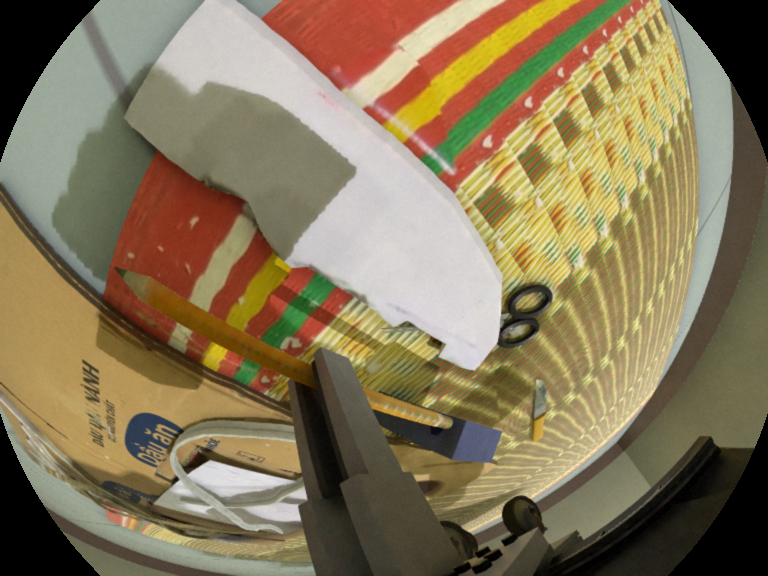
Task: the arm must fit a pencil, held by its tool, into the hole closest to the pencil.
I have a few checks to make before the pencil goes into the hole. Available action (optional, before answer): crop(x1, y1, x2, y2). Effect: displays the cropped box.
crop(410, 380, 510, 480)
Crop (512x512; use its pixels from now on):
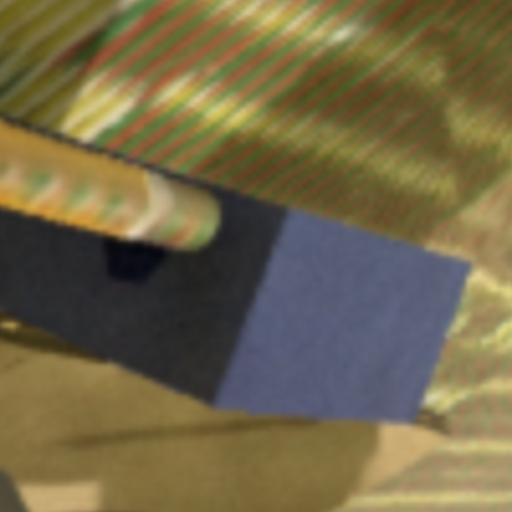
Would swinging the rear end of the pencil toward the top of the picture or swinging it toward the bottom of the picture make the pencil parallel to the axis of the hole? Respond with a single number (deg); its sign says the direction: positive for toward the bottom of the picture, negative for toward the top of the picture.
-1
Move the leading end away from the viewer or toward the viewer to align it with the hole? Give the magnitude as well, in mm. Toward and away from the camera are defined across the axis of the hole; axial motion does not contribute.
Away, 8.7 mm
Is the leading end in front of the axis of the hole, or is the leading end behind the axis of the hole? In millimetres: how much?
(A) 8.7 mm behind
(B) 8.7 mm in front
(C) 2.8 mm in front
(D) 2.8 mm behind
B
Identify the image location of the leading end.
[196, 220]
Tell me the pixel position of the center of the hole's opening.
[134, 247]
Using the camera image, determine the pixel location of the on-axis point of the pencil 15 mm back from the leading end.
[114, 197]
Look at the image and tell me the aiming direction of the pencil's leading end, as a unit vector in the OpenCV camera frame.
[0.70, 0.49, 0.52]
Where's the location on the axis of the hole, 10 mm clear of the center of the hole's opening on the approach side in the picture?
[80, 232]
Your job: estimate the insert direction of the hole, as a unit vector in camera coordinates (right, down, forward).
[0.70, 0.50, 0.50]
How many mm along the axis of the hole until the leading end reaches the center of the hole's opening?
2.7 mm
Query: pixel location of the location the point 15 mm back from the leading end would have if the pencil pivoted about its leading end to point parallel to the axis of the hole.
[113, 195]
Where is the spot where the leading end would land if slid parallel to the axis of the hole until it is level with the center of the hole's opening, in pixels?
[210, 224]
